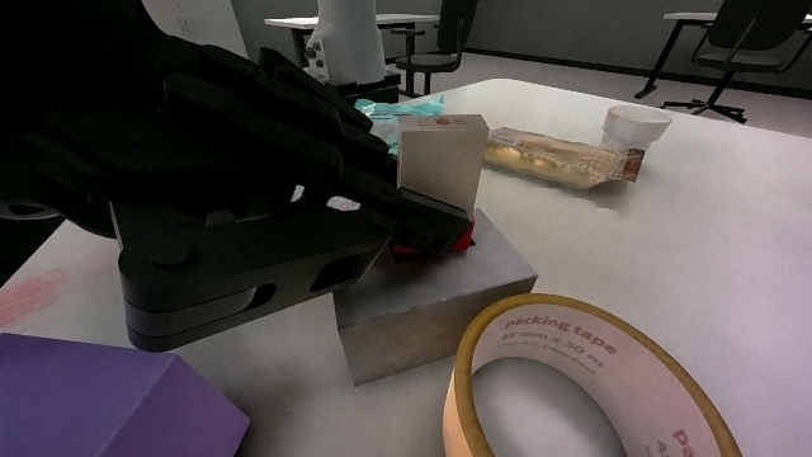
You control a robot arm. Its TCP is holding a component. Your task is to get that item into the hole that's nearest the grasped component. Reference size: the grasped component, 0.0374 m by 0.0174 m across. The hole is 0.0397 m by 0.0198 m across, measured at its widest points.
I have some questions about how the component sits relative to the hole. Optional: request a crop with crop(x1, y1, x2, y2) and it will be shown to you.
crop(310, 70, 520, 280)
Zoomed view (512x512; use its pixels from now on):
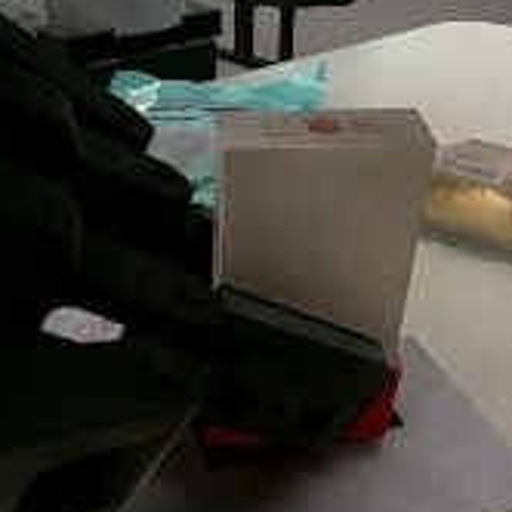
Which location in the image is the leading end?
(291,410)
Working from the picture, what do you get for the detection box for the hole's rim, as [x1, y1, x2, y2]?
[192, 369, 396, 465]
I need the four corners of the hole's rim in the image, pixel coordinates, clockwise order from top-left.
(192,403), (356,369), (396,424), (217,465)
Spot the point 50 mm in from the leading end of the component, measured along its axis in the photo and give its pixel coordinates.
(315,204)
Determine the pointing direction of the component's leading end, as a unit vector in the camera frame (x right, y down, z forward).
[-0.02, 0.70, 0.71]
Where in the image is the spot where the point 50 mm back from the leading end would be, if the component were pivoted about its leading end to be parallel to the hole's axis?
(306,189)
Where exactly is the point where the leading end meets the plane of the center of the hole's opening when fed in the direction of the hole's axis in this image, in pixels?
(291,414)
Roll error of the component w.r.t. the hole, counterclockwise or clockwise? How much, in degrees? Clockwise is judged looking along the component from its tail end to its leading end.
Clockwise, 13.1 degrees
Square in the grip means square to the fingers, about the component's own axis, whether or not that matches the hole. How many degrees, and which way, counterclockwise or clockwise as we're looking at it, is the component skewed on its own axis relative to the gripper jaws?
5.7 degrees clockwise
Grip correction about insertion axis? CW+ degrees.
-5.7°
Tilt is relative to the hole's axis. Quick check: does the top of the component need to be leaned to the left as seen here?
Yes.
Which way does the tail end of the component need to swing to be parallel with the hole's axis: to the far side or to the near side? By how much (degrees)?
Far side, 5.6 degrees
